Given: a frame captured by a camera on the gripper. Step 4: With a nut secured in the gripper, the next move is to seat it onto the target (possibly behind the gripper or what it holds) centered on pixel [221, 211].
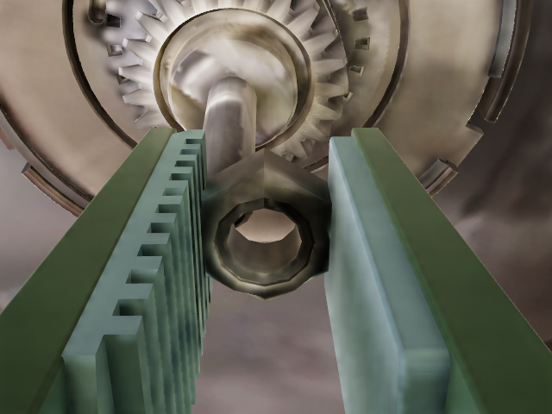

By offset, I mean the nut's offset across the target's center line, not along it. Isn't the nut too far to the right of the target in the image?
Yes
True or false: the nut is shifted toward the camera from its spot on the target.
True
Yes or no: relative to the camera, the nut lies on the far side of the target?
No
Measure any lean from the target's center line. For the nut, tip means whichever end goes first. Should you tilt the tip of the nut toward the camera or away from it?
toward
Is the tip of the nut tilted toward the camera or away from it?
away
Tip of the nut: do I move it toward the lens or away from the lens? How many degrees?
Toward the lens, 12°
